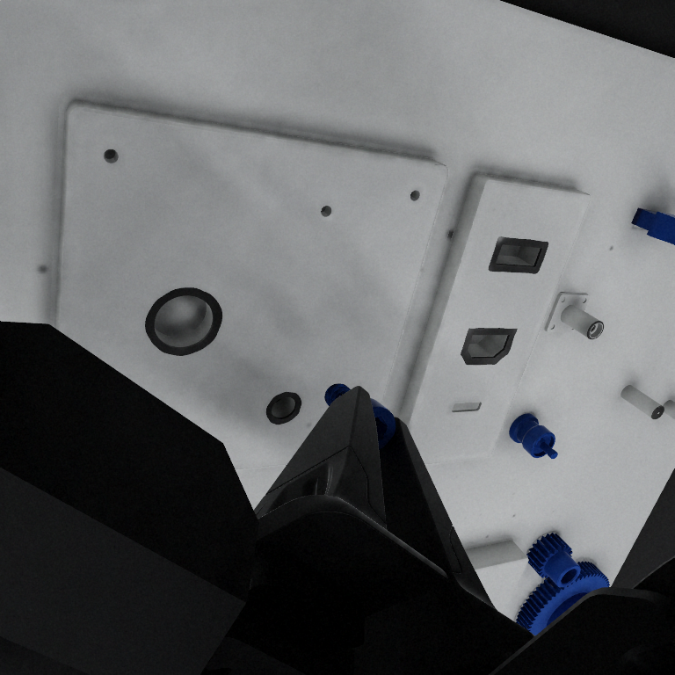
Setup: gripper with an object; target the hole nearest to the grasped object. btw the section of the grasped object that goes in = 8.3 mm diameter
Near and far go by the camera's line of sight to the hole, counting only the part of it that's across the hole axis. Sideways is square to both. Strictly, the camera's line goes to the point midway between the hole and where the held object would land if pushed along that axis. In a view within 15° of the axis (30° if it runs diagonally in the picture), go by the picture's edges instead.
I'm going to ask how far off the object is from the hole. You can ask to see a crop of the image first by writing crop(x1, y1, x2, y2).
crop(210, 270, 380, 440)
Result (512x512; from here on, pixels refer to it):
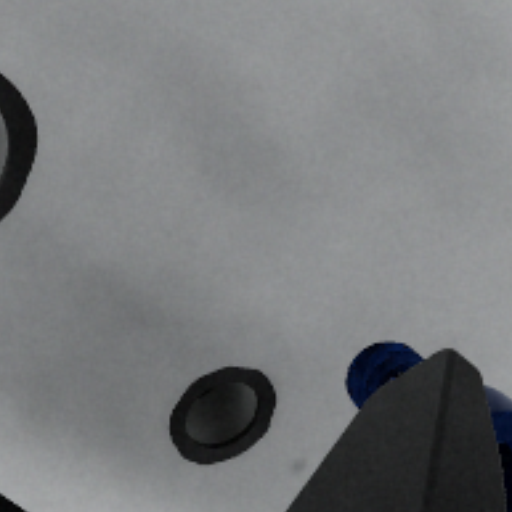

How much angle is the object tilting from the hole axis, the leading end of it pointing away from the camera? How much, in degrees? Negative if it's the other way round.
14

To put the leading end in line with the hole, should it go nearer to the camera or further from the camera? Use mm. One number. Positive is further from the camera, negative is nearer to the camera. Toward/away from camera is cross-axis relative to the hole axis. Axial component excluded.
7.1

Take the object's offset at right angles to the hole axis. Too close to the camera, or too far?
Too close.

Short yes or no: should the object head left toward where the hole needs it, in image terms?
Yes

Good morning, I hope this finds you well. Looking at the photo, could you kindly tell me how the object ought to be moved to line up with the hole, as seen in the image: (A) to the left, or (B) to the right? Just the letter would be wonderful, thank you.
A
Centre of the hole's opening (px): [223, 415]
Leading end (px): [383, 376]
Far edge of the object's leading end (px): [404, 405]
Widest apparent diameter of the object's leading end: 80 px
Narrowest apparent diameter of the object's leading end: 69 px
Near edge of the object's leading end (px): [362, 347]
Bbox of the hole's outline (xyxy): [185, 382, 259, 448]
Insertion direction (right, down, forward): [-0.42, -0.46, 0.78]
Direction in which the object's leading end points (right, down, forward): [-0.37, -0.24, 0.90]
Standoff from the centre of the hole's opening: 18.2 mm
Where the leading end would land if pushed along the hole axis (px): [313, 290]
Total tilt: 14 deg
